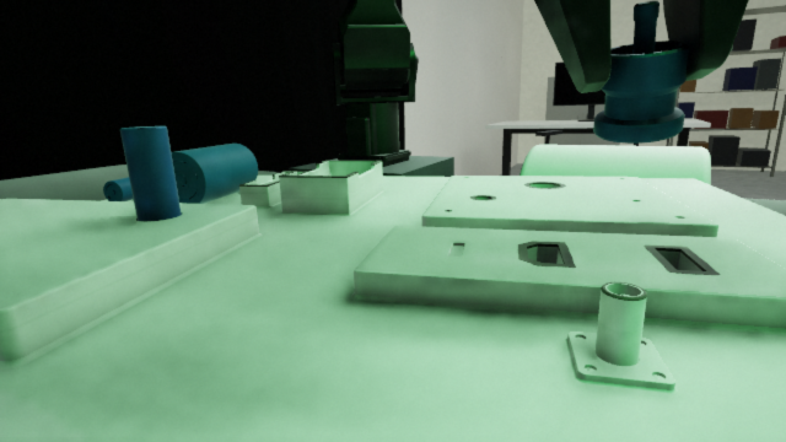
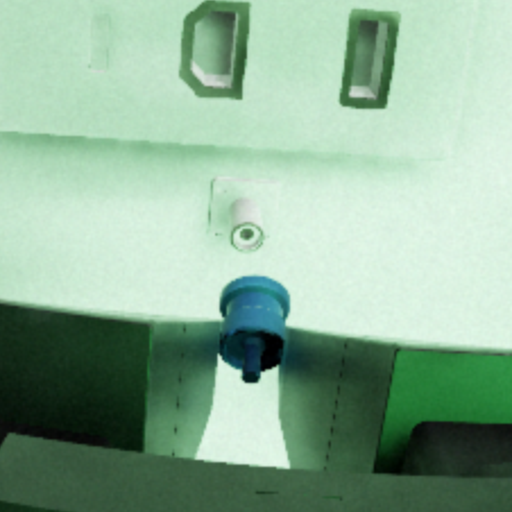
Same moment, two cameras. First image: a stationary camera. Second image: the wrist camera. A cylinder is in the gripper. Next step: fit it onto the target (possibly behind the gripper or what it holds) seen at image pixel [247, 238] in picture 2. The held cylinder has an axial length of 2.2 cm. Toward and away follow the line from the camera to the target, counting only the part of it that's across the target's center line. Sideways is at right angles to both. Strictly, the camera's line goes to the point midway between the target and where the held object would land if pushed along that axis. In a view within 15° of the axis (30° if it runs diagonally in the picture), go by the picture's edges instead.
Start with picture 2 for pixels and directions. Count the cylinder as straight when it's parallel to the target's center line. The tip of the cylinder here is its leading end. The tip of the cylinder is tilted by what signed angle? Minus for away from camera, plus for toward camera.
+12.2°
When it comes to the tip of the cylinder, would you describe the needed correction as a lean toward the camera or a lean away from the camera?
Away
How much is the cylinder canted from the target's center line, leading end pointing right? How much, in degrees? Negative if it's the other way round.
7.3
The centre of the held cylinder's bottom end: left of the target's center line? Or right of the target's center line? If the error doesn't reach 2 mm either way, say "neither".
neither
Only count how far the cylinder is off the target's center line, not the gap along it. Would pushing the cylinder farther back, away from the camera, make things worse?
No
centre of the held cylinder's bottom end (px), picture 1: (636, 131)
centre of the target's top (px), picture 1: (624, 289)
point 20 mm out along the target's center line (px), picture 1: (634, 193)
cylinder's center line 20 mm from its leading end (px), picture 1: (646, 16)
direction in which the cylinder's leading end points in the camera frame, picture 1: [0.16, 0.88, 0.45]
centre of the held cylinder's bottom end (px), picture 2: (255, 298)
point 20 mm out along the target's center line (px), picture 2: (252, 279)
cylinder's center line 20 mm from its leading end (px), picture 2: (251, 370)
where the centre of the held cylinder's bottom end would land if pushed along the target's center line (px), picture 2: (246, 231)
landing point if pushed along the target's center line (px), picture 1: (619, 285)
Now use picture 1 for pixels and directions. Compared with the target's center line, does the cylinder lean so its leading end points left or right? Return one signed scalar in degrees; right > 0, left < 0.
1.0
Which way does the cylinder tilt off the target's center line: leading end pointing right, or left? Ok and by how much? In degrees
right, 1.0°
